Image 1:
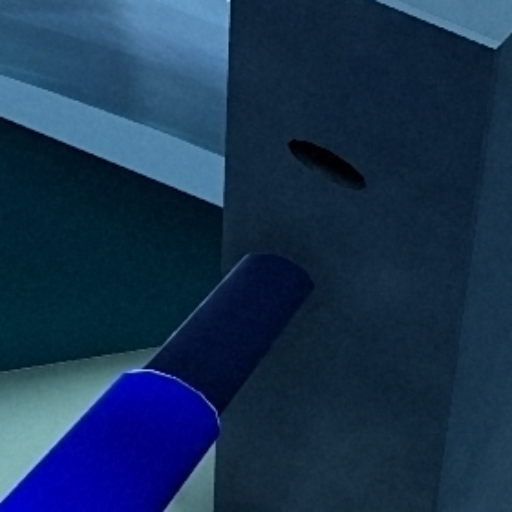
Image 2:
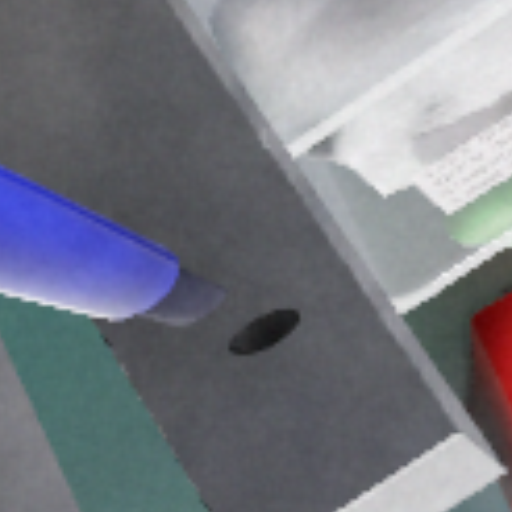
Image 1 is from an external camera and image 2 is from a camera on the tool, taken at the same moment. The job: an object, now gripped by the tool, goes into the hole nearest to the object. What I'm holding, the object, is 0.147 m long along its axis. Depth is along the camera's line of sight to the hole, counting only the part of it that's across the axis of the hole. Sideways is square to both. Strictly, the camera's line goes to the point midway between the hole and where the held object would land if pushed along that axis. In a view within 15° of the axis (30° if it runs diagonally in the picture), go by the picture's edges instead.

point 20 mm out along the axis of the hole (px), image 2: [210, 293]
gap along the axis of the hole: 10 mm

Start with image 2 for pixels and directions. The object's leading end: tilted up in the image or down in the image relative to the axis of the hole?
up

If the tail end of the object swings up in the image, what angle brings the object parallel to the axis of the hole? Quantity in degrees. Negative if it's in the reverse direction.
5
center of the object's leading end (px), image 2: [204, 308]
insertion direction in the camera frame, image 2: [0.36, 0.22, 0.91]
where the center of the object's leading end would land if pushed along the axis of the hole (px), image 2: [232, 327]
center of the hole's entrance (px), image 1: [327, 164]
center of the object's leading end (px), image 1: [291, 259]
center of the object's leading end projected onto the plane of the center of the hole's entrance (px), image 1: [349, 195]

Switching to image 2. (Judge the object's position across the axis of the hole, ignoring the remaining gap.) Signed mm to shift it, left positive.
-4 mm

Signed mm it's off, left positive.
4 mm
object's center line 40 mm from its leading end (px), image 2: [58, 255]

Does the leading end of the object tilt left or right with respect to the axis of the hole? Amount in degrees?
right, 2°

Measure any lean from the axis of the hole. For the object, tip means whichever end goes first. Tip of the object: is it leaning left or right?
Right.
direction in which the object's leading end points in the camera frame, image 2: [0.39, 0.13, 0.91]
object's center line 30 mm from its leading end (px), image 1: [104, 483]

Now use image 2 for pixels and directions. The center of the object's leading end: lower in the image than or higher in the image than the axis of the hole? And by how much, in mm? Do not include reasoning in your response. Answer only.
higher, 1 mm

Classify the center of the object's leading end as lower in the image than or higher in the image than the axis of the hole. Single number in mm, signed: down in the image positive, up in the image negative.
-1
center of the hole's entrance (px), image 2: [264, 332]
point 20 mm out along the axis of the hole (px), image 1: [203, 293]

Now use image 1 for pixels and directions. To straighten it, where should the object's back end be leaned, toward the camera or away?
It should be leaned away from the camera.
